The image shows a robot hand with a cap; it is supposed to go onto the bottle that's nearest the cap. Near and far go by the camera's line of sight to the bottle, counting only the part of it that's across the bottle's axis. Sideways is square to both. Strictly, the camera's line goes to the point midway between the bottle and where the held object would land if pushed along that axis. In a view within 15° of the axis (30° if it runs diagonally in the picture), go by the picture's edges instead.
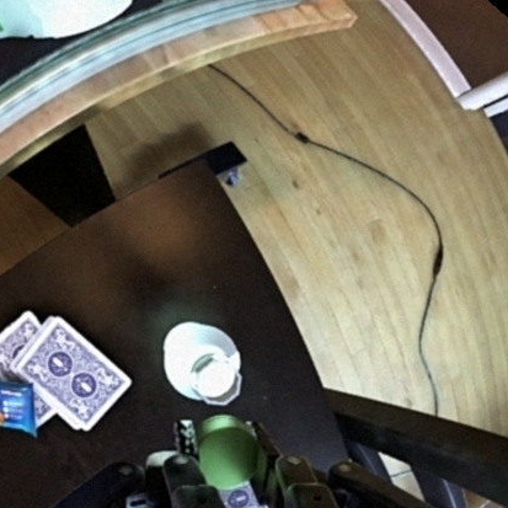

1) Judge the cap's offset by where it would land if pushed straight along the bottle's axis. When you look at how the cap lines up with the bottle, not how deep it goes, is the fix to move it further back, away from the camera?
No
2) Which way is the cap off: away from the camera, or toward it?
away
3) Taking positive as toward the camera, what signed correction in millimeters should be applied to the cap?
+18 mm
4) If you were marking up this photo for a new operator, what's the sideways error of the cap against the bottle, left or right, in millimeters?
Left, 13 mm
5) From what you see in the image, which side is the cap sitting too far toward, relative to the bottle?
The left
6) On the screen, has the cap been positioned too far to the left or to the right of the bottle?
It has been positioned too far to the left.
